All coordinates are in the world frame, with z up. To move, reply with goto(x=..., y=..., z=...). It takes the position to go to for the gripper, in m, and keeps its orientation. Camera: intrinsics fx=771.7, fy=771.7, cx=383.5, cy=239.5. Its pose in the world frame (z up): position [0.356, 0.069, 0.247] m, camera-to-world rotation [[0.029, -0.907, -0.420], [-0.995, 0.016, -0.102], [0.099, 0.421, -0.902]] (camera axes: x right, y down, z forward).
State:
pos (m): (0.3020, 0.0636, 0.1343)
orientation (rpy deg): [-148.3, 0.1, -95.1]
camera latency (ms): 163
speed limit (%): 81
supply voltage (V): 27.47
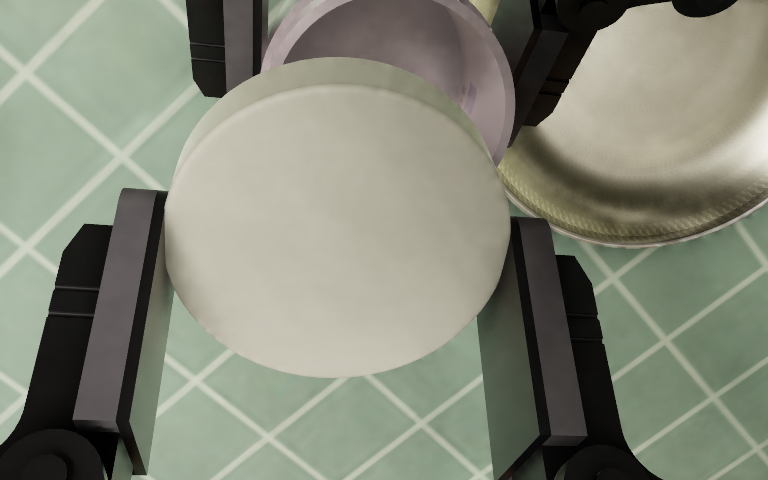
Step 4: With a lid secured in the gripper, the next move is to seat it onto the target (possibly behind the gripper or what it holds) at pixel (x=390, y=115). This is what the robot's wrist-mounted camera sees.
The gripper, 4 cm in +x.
goto(x=0.3420, y=0.0636, z=0.1343)
